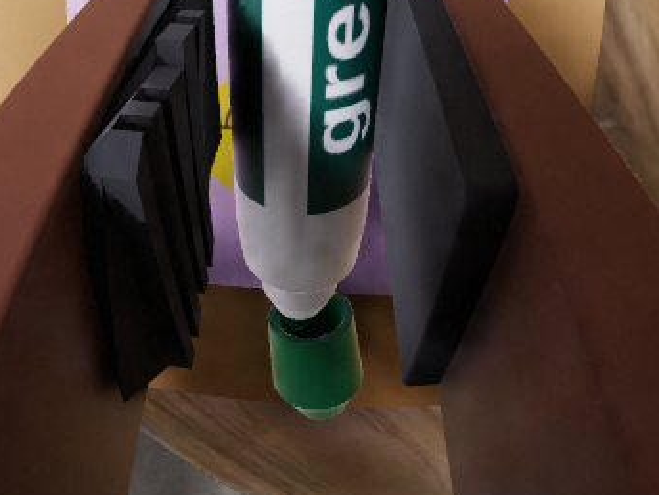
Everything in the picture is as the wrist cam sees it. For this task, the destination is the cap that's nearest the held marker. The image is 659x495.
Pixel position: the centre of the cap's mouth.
(310, 313)

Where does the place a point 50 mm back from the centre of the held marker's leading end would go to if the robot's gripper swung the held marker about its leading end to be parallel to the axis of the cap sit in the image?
(266, 57)

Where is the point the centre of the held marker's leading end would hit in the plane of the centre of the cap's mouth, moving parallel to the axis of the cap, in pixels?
(300, 336)

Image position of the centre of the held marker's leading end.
(298, 326)

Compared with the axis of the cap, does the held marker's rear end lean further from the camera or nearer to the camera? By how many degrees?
nearer, 12°

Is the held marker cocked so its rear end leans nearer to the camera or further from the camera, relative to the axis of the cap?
nearer

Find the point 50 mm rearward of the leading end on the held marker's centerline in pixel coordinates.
(304, 89)

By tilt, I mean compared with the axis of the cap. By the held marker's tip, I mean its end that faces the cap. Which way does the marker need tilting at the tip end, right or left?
Right

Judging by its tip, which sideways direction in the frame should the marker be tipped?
Right

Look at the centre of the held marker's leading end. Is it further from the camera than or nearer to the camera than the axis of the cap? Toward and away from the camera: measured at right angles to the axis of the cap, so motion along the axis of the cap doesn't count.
nearer

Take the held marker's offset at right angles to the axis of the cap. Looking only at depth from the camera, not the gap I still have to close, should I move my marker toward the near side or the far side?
Toward the far side.
